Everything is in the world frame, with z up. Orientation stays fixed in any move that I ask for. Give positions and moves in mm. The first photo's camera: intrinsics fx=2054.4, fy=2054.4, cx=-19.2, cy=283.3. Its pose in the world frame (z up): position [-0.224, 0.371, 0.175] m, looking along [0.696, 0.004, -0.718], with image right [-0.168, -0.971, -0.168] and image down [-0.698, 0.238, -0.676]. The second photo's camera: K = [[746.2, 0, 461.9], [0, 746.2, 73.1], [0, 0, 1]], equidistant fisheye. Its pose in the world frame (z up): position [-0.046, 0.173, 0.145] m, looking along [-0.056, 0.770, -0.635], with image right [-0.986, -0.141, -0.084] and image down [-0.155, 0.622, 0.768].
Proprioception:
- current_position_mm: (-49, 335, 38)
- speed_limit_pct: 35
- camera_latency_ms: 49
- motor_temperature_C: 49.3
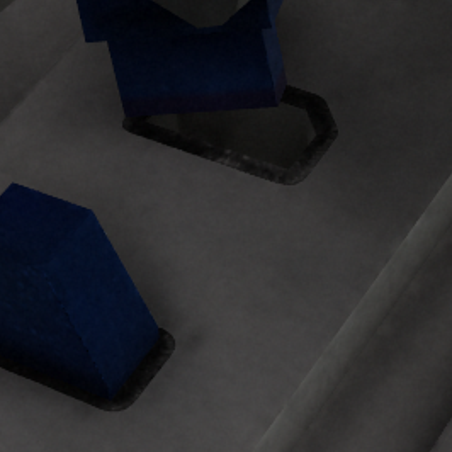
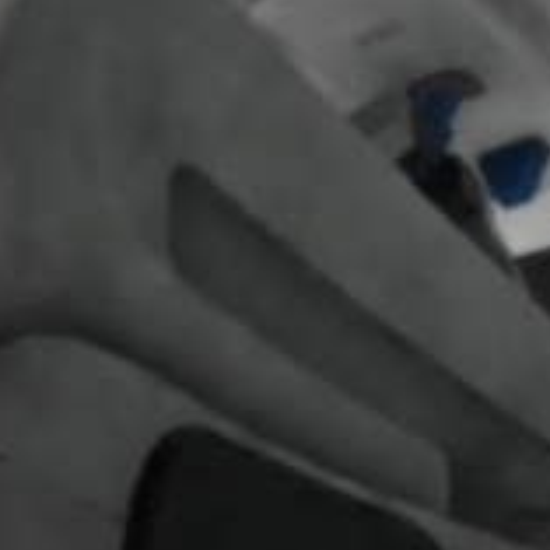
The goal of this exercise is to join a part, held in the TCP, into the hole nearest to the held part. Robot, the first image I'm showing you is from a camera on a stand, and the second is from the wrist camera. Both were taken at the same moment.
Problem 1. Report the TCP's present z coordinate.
38 mm

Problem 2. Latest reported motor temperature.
49.3 C
